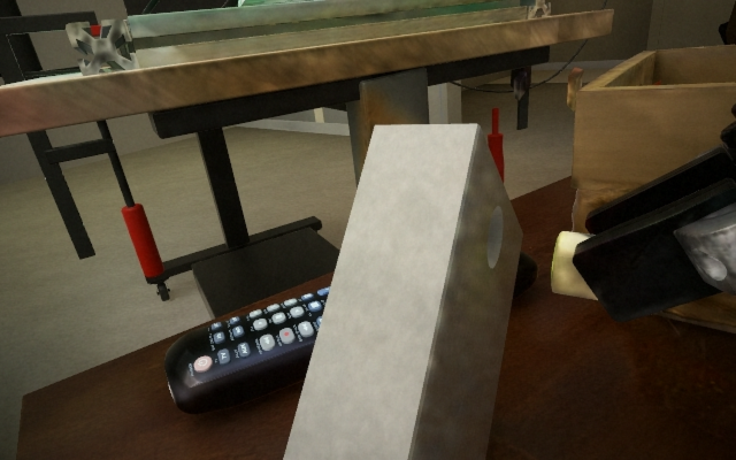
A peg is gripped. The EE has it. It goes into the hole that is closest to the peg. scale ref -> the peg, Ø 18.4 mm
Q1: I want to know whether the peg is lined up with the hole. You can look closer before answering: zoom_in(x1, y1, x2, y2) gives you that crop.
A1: zoom_in(400, 200, 590, 390)
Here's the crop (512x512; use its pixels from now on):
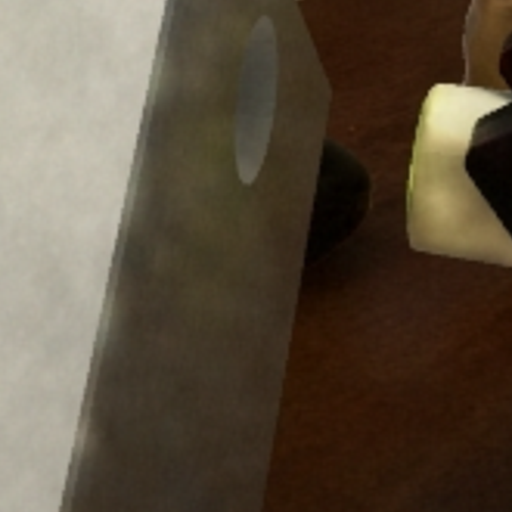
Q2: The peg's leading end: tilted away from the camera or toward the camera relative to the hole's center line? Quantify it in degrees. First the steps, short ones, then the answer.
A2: If it were straight, the peg would be seen about 84° from end-on
It's seen about 85° from end-on
Its tail end leans 85 - 84 = 1° away from the camera, so its leading end points toward the camera
=> Toward, 1°
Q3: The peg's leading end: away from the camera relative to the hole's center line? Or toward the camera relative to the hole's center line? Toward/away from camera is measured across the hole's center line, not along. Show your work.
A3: Leading end at (417, 165), hole at (257, 100)
Gap along the axis ≈ 17.2 mm
Pushed straight in, it lands at (260, 146)
Its miss has a component of 8.2 px away from the camera
Scale that way ≈ 1.95 px/mm
Offset = 8.2 / 1.95 = 4.2 mm
=> Away
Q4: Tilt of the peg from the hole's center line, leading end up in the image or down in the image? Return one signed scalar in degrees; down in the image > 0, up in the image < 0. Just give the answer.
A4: -1
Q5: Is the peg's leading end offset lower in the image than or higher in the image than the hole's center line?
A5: Lower
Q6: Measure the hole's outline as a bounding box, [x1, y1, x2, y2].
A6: [234, 15, 277, 184]
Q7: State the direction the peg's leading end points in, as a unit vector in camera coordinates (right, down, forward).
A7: [-0.88, -0.12, 0.47]
